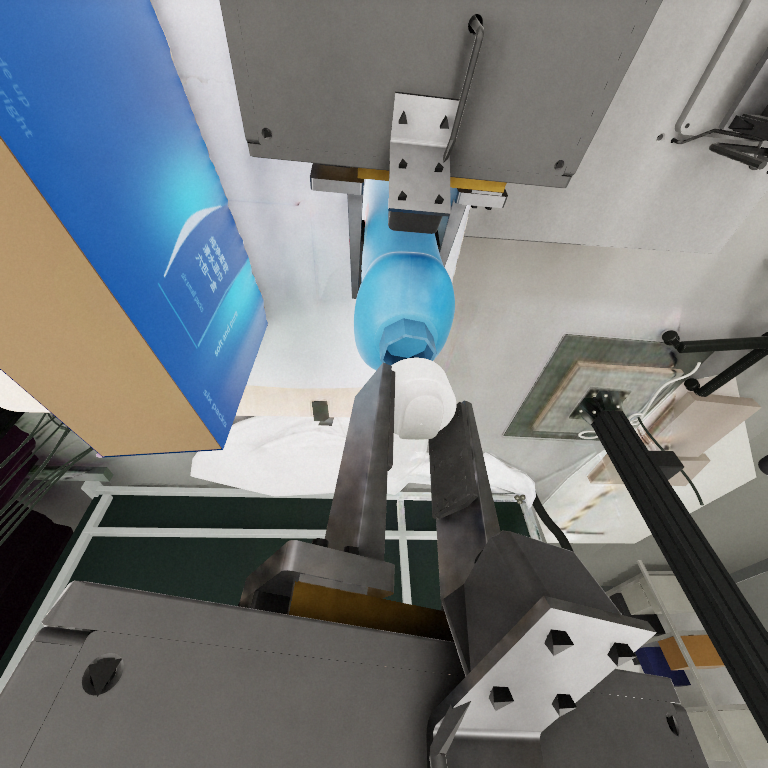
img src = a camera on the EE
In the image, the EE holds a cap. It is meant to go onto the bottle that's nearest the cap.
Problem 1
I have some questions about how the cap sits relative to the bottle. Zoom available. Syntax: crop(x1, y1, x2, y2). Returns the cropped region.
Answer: crop(330, 290, 530, 490)
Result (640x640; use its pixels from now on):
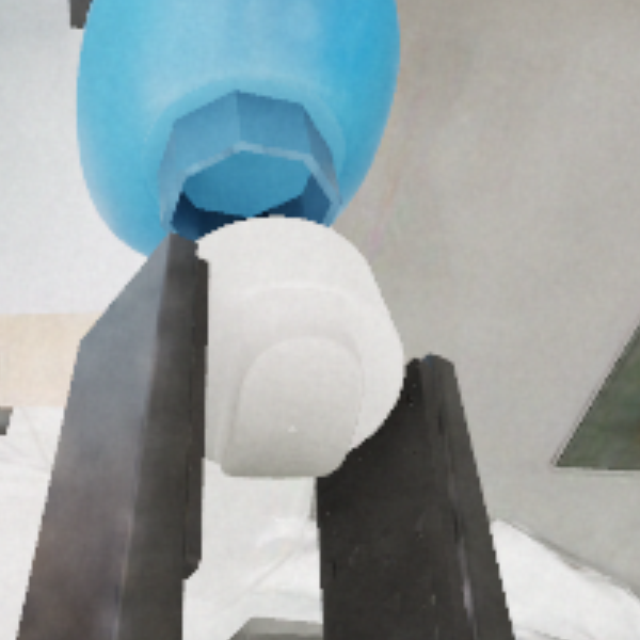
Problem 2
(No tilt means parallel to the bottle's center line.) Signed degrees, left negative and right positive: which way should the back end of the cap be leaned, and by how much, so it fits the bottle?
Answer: -3°
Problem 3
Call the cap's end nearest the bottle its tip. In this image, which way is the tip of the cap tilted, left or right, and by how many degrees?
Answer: Left, 3 degrees
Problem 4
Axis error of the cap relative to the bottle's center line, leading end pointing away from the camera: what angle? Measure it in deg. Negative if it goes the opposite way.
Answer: 10
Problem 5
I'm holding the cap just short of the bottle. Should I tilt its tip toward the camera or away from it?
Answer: Toward the camera.
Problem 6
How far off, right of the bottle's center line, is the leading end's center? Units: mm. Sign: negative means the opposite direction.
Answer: 0.4
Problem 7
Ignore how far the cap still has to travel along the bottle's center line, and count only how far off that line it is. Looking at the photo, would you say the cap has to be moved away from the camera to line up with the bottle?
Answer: No
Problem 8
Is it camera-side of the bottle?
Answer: No.
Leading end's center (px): [265, 312]
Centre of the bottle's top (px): [250, 213]
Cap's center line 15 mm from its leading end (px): [280, 380]
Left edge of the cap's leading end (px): [155, 330]
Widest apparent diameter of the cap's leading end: 224 px
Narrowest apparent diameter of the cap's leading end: 178 px
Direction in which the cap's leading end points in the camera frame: [-0.07, -0.58, 0.81]
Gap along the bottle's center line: 14.8 mm
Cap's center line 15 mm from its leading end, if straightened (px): [275, 394]
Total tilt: 10°
